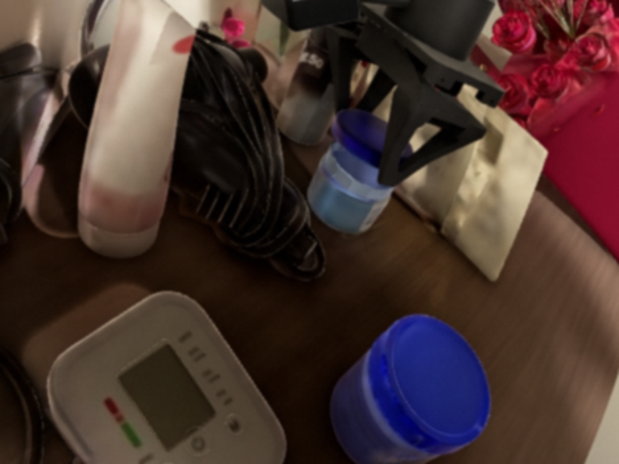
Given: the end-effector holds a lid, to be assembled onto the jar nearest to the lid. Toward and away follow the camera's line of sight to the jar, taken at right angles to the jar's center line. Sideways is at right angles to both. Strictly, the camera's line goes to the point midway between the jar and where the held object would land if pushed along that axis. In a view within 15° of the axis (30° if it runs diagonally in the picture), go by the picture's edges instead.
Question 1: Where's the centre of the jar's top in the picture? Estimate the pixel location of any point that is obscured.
(364, 163)
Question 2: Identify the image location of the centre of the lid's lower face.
(370, 147)
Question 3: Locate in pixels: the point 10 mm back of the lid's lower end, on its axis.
(375, 136)
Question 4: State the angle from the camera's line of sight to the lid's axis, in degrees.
64 degrees
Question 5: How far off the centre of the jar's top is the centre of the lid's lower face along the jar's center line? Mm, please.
16 mm
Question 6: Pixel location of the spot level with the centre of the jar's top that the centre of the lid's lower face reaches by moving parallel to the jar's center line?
(361, 163)
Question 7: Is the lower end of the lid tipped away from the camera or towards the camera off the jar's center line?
towards
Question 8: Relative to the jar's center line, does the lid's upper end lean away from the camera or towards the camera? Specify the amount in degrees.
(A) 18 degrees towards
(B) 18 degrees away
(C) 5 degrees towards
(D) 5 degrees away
D
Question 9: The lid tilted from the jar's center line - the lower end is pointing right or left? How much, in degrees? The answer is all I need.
right, 4 degrees
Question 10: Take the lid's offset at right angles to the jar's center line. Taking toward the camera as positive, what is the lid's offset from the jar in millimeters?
3 mm
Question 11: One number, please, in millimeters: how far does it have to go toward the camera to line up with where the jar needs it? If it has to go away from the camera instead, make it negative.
-3 mm
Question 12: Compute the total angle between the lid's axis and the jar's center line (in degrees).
7 degrees
